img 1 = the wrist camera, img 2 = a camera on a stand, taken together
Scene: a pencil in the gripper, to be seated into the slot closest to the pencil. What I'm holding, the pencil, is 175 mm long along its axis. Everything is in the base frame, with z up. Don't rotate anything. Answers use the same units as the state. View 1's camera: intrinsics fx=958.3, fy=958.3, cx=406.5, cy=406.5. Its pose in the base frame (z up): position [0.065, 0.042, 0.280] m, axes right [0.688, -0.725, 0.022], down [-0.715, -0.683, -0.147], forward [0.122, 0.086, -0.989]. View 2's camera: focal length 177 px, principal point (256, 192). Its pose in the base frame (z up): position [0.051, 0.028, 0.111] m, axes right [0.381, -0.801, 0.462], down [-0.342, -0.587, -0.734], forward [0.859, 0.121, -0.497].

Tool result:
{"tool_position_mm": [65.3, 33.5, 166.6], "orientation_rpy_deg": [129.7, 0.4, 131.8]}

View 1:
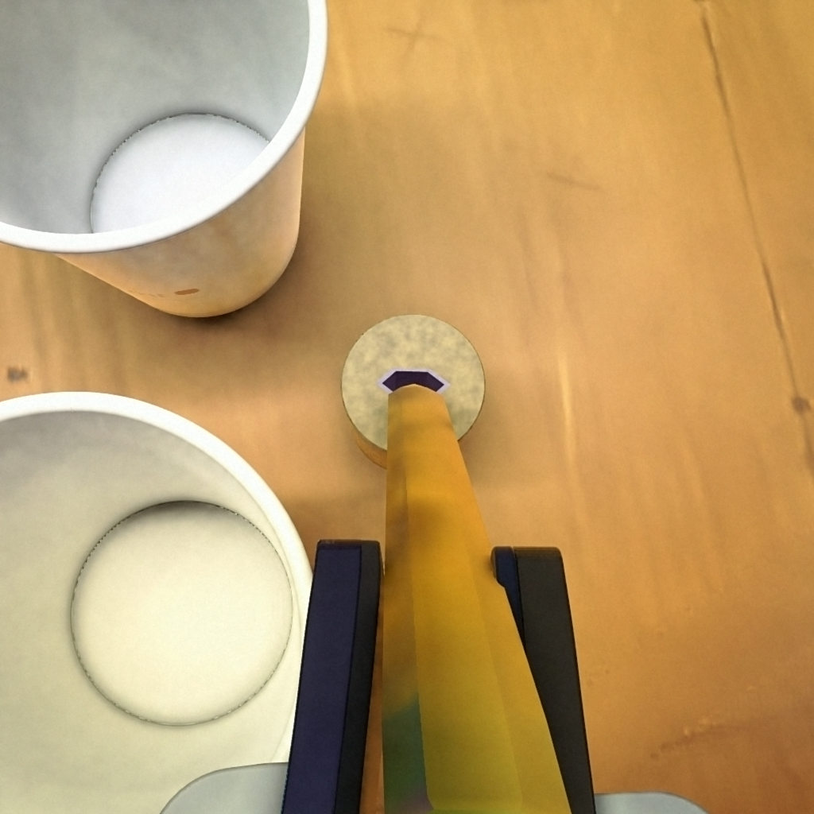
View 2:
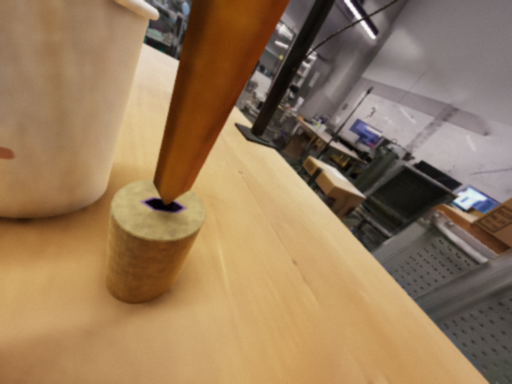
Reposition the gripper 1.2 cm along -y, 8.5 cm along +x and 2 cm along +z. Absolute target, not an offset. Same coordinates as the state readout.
[150.3, 21.5, 186.6]
